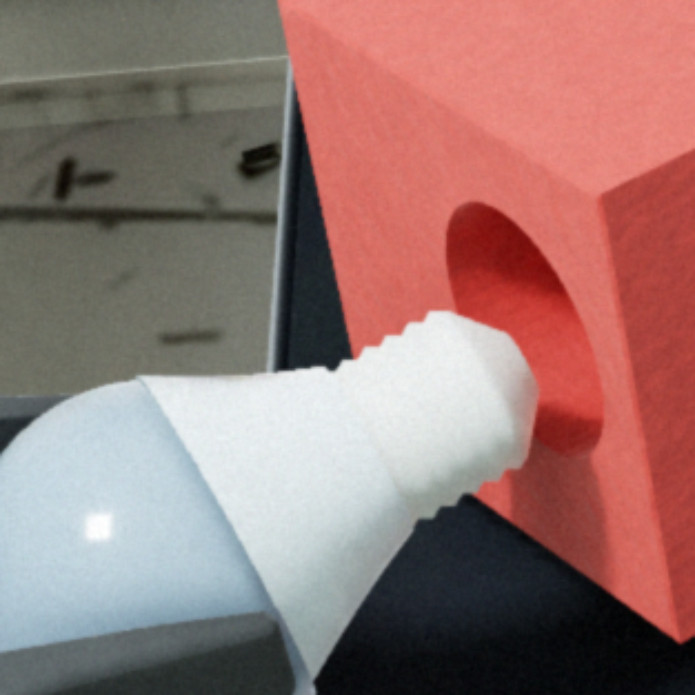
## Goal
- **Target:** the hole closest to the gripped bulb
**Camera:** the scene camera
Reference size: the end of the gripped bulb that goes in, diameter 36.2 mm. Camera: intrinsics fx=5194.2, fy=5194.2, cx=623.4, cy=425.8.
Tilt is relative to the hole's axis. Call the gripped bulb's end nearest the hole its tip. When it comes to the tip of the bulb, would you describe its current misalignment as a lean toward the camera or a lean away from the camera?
Toward

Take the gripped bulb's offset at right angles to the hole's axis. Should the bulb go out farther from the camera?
Yes

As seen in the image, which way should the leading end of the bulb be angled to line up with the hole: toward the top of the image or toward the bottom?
bottom

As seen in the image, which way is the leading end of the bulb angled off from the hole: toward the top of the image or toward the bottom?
top

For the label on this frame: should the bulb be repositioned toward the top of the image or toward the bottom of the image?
Top
